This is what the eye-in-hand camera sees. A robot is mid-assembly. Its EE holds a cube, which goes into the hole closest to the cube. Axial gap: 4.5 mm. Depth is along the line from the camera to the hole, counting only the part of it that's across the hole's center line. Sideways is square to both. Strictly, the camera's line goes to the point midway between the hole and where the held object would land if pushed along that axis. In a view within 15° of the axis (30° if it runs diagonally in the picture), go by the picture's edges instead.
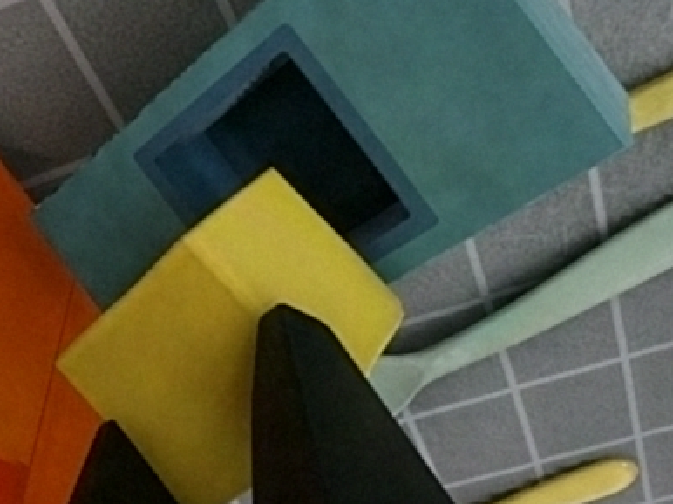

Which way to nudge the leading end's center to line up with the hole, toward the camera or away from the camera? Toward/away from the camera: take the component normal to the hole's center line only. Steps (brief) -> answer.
Leading end at (276, 289), hole at (274, 186)
Gap along the axis ≈ 4.5 mm
Pushed straight in, it lands at (285, 278)
Its miss has a component of 58.0 px away from the camera
Scale that way ≈ 4.57 px/mm
Offset = 58.0 / 4.57 = 12.7 mm
Answer: Toward
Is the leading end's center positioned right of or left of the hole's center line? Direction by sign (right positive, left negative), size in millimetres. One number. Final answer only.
13.3
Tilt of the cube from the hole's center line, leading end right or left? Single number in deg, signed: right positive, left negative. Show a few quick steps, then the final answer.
Leading end at (276, 289)
30 mm back along its center line: (204, 380)
If it were straight, that would be at (200, 378)
The difference has a component of 3.5 px right
At about 6.74 px/mm, that's 3.5 / 6.74 = 0.5 mm
Its rear end leans asin(0.5 / 30) = 1° that way, so its leading end points left
Answer: -1
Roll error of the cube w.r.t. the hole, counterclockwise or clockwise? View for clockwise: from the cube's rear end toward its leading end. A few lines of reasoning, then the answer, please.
Across its leading end, its midline runs from (213, 220) to (340, 357)
Matched to the hole, that would run from (219, 215) to (333, 362)
So it's rolled about 6° counterclockwise
Answer: Counterclockwise
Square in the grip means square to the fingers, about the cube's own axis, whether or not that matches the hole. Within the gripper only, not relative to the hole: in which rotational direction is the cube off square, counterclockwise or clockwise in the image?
Counterclockwise
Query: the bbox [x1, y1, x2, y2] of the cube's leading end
[159, 162, 409, 401]
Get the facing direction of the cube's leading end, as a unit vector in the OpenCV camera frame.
[0.37, -0.32, 0.87]
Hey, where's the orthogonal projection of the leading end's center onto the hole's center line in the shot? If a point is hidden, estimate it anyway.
(265, 194)
